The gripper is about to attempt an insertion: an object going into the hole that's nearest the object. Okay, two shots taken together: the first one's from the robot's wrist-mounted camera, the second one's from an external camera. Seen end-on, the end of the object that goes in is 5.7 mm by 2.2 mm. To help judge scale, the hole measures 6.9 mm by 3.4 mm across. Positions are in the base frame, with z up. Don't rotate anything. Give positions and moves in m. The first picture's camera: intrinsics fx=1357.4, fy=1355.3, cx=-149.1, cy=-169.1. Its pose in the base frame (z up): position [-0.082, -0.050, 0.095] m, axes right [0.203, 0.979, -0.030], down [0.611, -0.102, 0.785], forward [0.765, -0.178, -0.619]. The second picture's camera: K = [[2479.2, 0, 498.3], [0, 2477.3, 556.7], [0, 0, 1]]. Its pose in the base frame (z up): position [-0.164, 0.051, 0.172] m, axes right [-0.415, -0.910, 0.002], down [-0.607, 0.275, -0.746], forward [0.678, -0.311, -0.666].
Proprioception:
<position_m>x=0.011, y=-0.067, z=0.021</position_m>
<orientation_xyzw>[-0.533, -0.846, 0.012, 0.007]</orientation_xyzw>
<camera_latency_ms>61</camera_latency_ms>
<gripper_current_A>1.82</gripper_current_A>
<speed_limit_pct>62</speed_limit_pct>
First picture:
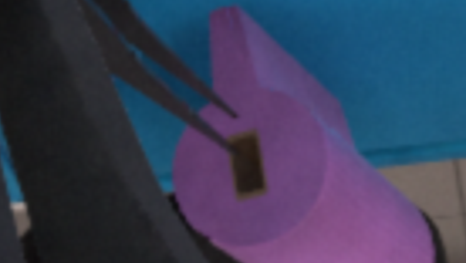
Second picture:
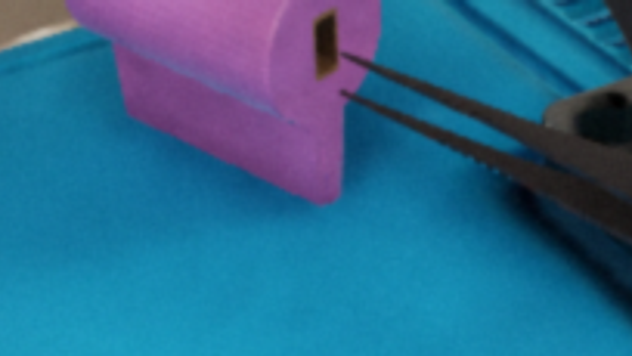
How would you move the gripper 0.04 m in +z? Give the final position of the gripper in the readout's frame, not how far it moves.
x=0.011, y=-0.067, z=0.061
